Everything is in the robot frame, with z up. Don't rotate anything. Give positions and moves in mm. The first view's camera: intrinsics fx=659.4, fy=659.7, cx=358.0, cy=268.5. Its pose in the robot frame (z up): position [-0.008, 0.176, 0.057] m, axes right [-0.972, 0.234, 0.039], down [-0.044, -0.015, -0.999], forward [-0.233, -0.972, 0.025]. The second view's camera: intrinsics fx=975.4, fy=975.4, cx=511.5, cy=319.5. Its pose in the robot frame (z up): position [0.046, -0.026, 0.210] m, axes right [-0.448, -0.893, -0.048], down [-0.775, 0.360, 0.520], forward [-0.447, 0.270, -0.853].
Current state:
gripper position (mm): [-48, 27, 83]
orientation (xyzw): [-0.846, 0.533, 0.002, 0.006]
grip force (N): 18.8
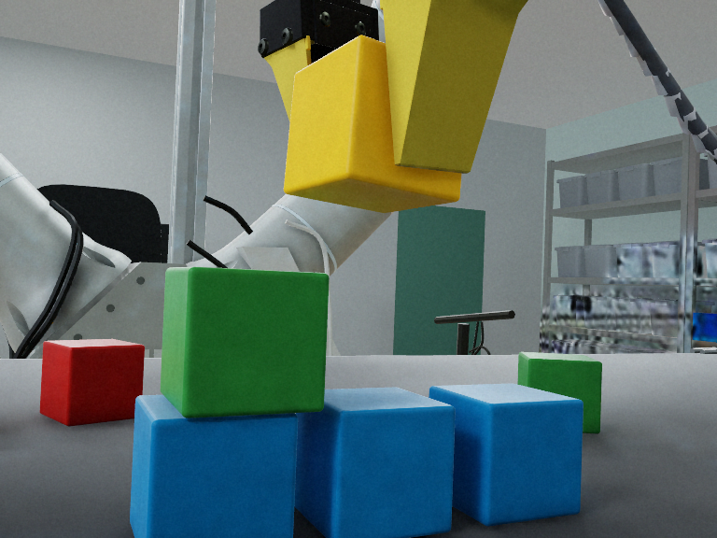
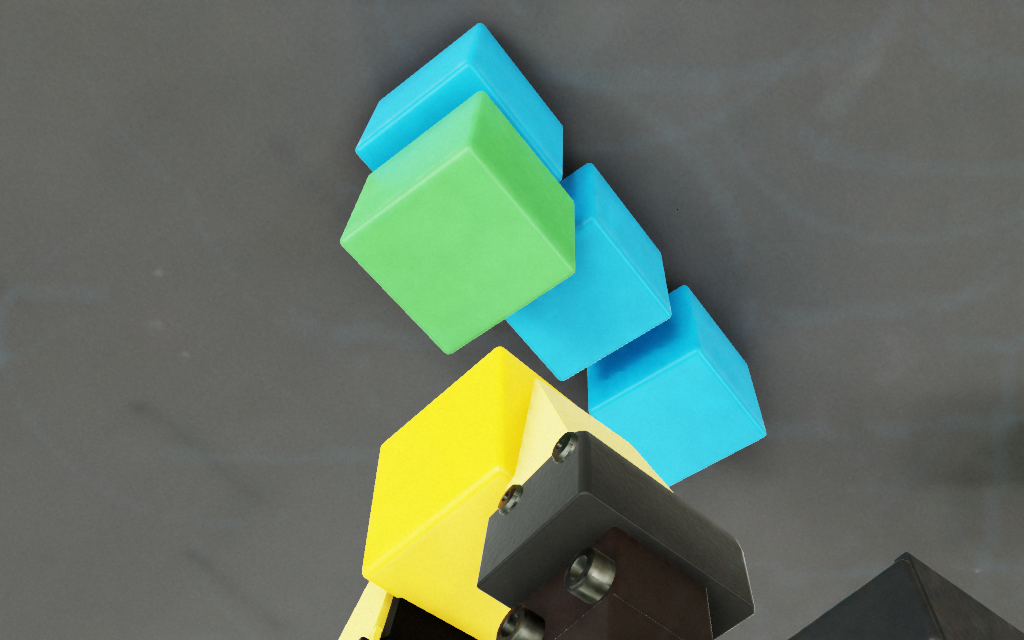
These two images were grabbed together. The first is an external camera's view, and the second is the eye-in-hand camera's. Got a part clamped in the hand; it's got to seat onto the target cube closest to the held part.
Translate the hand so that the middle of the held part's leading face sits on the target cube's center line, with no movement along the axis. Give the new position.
[-54, 15, 83]
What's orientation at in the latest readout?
[-0.846, 0.533, 0.002, 0.006]
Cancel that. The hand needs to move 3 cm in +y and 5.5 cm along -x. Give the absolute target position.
[-103, 57, 83]
